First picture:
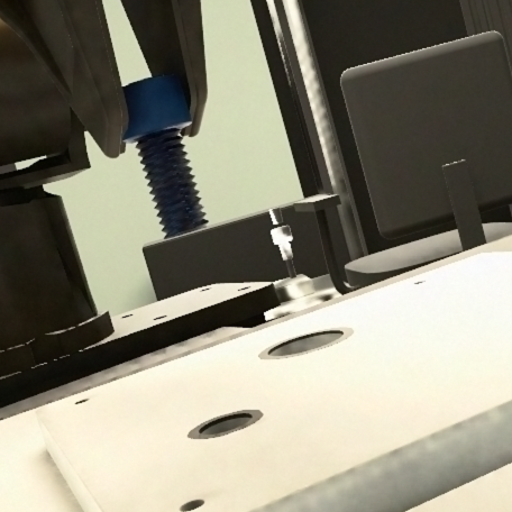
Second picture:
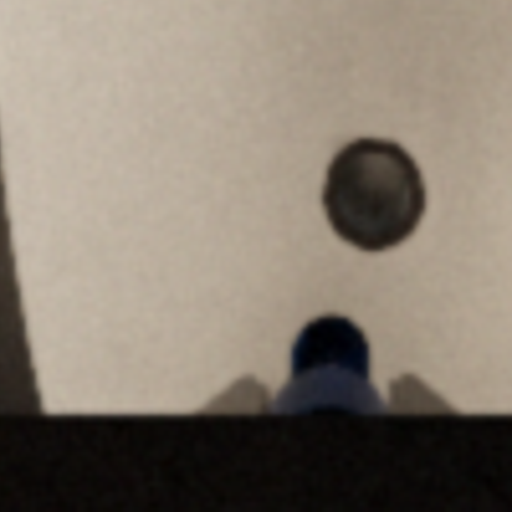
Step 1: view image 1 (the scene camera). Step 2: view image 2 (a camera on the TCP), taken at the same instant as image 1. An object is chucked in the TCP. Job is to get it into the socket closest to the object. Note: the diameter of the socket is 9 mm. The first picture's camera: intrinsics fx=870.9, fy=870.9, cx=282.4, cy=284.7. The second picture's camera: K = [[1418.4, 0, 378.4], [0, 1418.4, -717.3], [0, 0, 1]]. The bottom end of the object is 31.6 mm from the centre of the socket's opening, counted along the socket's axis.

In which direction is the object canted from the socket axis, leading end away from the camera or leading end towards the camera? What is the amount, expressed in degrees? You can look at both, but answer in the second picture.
towards, 1°

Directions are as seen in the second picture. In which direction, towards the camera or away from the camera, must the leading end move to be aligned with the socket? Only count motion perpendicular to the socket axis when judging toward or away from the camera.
towards

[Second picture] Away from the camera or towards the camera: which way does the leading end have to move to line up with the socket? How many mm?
towards, 5.8 mm

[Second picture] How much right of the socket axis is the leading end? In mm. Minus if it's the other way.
-4.5

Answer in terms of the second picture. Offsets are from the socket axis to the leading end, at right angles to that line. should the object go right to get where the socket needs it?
yes

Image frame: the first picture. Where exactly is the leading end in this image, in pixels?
(187, 232)

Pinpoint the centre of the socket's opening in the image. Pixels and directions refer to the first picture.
(225, 423)

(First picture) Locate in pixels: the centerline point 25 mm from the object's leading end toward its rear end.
(142, 86)

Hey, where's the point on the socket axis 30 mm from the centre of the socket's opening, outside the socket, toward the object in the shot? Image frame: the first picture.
(173, 248)

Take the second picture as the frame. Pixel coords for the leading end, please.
(330, 358)

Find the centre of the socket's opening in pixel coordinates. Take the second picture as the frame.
(373, 194)

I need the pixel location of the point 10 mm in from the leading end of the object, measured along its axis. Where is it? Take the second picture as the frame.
(328, 406)

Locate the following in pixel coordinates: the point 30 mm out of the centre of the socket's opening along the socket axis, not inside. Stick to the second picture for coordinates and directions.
(375, 287)

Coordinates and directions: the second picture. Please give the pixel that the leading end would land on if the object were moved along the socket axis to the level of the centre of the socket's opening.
(336, 246)

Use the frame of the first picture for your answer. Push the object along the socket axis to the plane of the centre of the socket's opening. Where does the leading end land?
(238, 409)

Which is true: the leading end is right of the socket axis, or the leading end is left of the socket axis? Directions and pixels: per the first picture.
right
